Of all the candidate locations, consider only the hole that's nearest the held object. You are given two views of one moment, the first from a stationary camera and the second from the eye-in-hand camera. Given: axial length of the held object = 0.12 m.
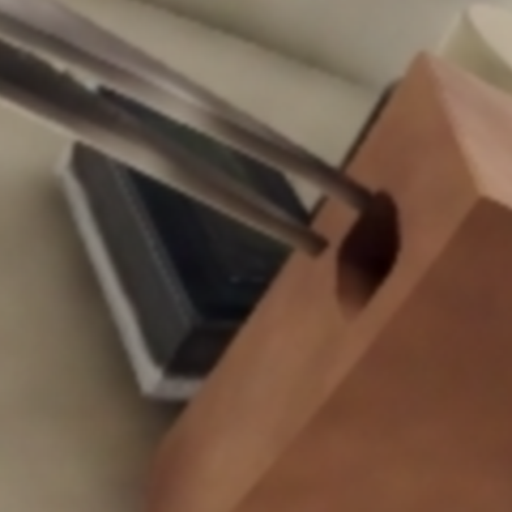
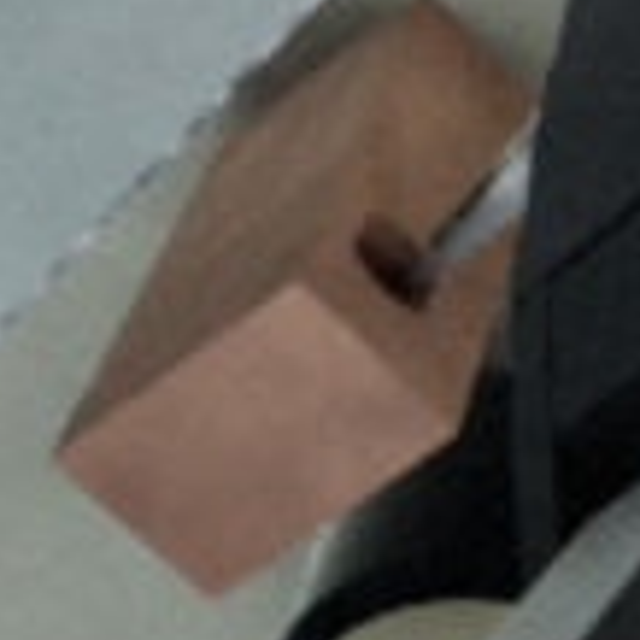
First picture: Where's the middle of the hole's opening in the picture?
[366, 253]
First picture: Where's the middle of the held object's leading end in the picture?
[343, 225]
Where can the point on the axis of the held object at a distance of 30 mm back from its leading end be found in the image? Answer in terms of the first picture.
[36, 54]
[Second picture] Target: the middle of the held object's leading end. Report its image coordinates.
[421, 263]
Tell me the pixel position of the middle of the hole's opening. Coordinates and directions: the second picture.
[396, 262]
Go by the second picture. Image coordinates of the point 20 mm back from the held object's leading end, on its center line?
[527, 170]
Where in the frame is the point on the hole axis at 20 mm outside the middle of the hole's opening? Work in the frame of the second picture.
[532, 165]
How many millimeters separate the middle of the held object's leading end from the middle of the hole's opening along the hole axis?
2 mm
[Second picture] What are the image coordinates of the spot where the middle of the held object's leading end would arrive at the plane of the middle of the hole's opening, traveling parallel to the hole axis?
[404, 275]
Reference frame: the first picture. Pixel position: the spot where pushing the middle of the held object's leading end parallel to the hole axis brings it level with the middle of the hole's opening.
[368, 236]
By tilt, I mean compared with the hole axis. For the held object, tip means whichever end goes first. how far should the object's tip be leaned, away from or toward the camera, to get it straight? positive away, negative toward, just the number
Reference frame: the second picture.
-14°
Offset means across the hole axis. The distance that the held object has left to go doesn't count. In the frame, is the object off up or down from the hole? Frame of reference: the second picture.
down
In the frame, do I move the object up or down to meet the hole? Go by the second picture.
up
